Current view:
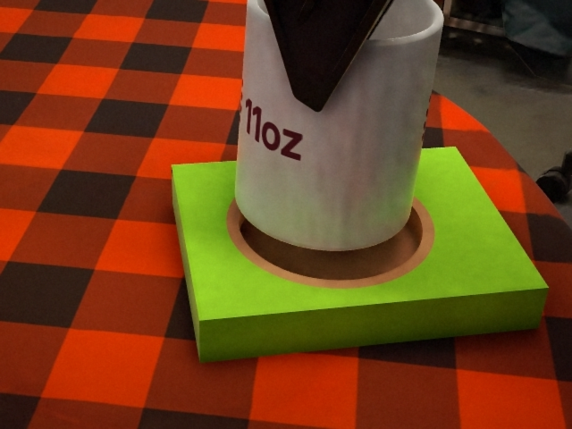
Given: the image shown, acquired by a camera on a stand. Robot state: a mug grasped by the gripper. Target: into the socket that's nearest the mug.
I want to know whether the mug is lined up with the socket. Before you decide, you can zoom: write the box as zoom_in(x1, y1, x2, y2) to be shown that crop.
zoom_in(160, 50, 470, 360)
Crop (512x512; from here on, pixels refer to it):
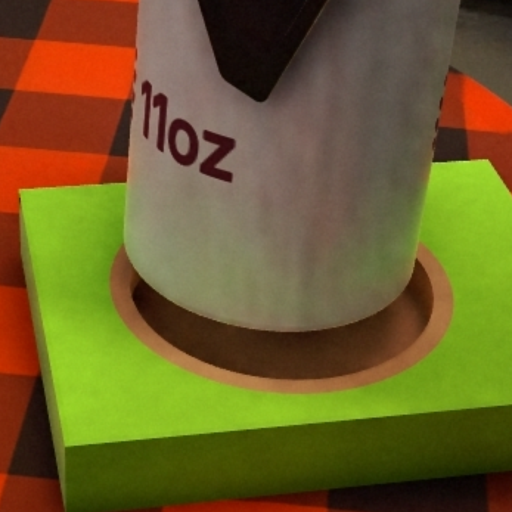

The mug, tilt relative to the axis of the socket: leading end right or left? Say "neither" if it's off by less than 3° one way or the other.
neither

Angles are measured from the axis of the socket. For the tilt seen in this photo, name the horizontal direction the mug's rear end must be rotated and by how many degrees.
Left, 1.8°

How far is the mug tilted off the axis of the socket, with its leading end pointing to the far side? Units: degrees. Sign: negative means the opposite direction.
-2.0

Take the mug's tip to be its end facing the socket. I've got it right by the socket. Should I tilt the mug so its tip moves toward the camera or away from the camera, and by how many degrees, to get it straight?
Tip away from the camera, 2.0°

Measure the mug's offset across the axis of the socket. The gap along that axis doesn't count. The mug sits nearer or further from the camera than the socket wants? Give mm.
Further, 11.7 mm.

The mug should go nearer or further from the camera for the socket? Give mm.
Nearer, 11.7 mm.

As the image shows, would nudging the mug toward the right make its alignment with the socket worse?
No

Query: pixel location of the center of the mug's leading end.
(267,252)

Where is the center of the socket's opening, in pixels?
(281,283)

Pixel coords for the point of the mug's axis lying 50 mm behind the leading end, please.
(285,92)

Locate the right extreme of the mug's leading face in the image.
(412,267)

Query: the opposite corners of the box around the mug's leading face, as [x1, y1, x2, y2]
[126, 180, 408, 335]

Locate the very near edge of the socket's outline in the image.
(274,379)

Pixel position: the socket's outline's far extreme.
(287,201)

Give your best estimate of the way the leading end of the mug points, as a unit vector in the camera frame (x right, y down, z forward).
[-0.07, 0.84, 0.54]

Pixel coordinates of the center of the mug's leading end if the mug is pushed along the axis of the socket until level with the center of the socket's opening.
(267,258)
